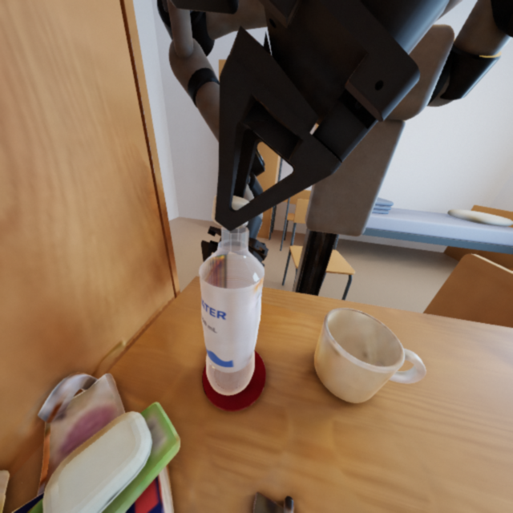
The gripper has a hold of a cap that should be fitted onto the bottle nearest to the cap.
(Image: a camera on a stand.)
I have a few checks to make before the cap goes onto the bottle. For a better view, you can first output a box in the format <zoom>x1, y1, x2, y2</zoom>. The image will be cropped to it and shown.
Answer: <zoom>180, 140, 280, 240</zoom>
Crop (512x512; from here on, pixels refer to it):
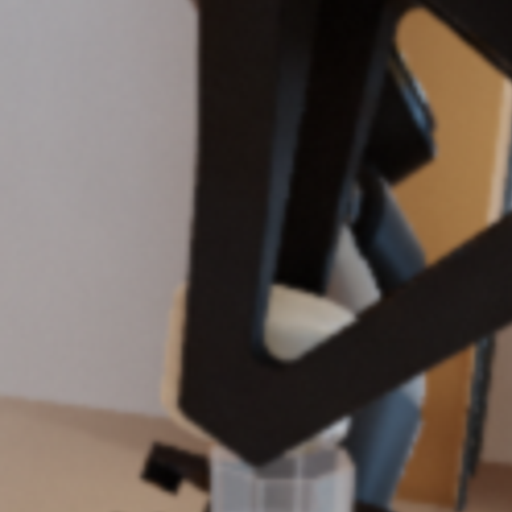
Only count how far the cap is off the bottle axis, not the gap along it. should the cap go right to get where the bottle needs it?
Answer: yes
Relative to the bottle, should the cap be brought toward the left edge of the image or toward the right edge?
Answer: It should be brought toward the right edge.
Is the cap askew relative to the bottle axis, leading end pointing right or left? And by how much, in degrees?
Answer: left, 8 degrees
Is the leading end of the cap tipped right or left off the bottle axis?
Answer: left
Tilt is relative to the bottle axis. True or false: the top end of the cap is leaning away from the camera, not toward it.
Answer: False
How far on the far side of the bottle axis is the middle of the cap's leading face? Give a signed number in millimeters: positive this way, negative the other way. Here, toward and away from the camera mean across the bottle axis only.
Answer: 1.8
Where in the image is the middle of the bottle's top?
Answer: (281, 457)
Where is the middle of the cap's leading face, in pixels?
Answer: (254, 424)
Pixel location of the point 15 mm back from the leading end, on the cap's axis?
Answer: (268, 331)
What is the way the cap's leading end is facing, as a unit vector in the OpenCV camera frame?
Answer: [-0.22, 0.85, 0.48]
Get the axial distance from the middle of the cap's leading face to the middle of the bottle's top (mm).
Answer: 4.8 mm
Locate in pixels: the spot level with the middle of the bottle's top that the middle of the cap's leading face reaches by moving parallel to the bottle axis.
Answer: (253, 452)
